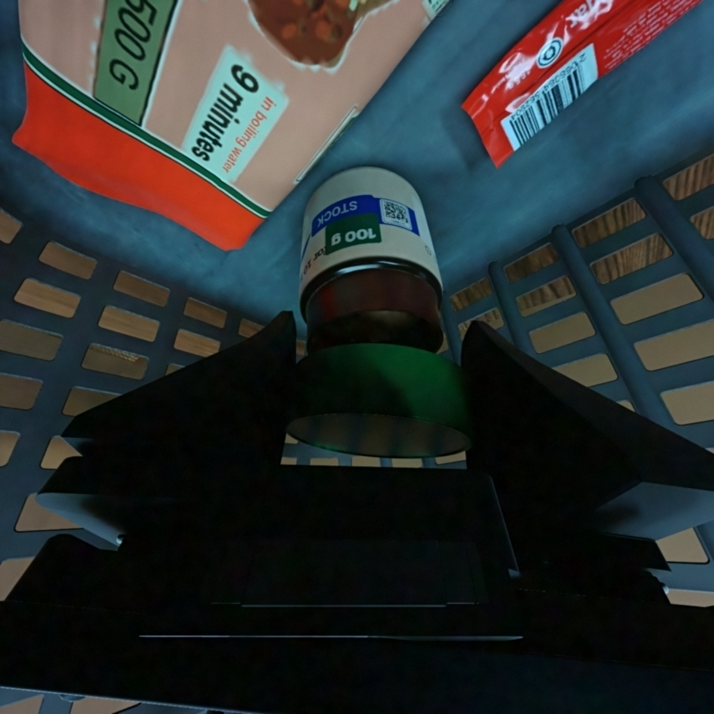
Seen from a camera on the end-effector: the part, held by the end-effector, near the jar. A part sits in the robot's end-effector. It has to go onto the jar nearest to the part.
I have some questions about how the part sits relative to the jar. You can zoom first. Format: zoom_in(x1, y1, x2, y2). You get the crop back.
zoom_in(210, 210, 500, 500)
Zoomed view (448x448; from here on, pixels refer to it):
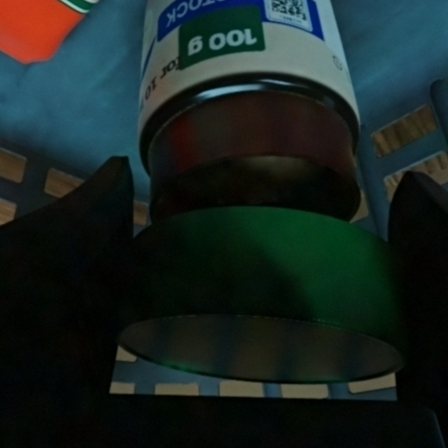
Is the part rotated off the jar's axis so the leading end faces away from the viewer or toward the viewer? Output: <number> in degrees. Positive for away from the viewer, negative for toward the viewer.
1
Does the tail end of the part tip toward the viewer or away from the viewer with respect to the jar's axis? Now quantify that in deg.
1° toward
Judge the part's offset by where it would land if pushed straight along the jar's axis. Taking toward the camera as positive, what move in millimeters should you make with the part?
-8.2 mm
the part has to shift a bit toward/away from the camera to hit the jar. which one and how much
away, 8.2 mm
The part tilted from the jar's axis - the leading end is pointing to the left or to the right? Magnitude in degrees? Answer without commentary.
8° right
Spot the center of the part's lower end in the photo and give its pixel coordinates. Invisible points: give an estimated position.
(261, 273)
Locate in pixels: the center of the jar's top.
(254, 215)
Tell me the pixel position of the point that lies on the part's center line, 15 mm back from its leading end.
(258, 333)
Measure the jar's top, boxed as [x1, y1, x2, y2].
[149, 152, 361, 257]
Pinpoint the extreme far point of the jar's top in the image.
(258, 257)
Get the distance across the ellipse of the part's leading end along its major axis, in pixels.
276
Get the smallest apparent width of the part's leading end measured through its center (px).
109
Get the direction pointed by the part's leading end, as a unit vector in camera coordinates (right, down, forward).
[0.09, -0.88, 0.46]
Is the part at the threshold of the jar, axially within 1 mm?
No
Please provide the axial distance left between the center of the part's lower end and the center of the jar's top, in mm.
21.0
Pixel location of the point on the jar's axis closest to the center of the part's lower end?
(260, 284)
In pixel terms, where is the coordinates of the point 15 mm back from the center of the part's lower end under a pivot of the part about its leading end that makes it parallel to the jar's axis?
(267, 333)
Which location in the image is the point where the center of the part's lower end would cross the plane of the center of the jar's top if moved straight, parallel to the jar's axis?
(255, 200)
